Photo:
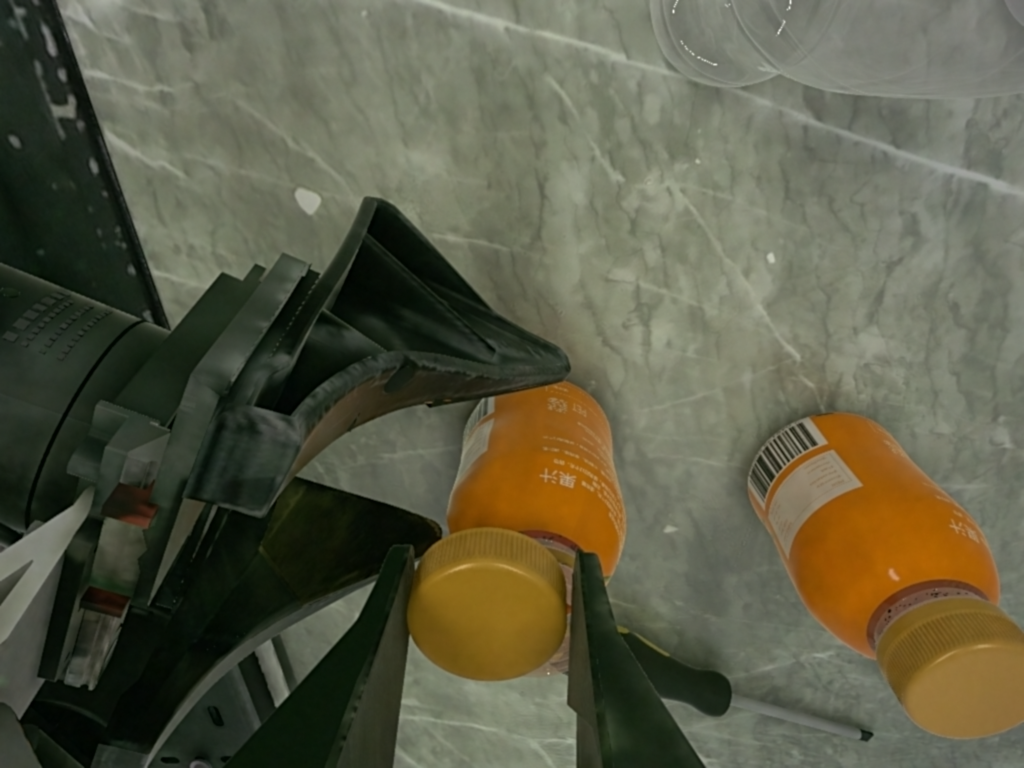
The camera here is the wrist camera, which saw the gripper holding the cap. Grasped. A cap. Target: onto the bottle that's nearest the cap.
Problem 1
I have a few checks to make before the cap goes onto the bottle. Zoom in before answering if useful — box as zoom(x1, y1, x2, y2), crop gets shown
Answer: zoom(320, 390, 680, 750)
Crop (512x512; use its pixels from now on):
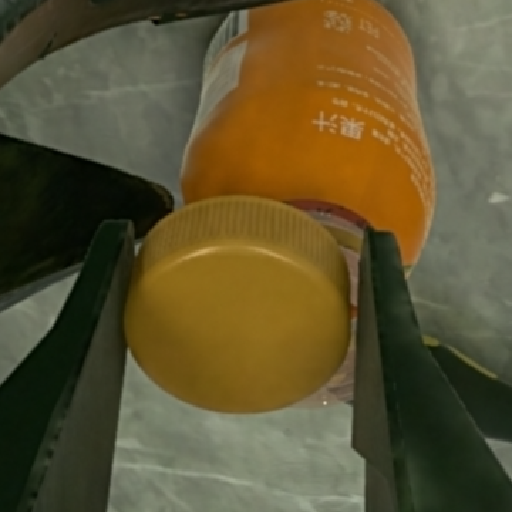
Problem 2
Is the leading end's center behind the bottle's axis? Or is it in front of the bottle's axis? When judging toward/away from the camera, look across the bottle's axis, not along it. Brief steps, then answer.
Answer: Leading end at (241, 283), bottle at (304, 350)
Gap along the axis ≈ 6.2 mm
Pushed straight on, it lands at (244, 260)
Its miss has a component of 85.2 px toward the viewer
Scale that way ≈ 3.83 px/mm
Offset = 85.2 / 3.83 = 22.2 mm
So: In front
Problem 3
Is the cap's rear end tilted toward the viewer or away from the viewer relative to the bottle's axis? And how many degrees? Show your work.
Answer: If it were straight, the cap would be seen about 43° from end-on
It's seen about 42° from end-on
Its rear end leans 43 - 42 = 1° toward the viewer, so its leading end points away from the viewer
So: 1 deg toward
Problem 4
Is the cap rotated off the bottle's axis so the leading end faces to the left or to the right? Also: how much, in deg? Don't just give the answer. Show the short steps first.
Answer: Leading end at (241, 283)
10 mm back along its center line: (237, 324)
If it were straight, that would be at (236, 324)
The difference has a component of 0.9 px to the right
At about 5.7 px/mm, that's 0.9 / 5.7 = 0.2 mm
Its rear end leans asin(0.2 / 10) = 1° that way, so its leading end points to the left
So: 1 deg left
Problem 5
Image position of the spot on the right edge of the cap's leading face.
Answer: (350, 290)
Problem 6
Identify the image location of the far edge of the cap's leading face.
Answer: (238, 364)
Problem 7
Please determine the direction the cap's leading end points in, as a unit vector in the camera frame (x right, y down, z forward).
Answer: [0.03, -0.41, 0.91]
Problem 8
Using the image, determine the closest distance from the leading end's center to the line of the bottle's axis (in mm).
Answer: 25.7
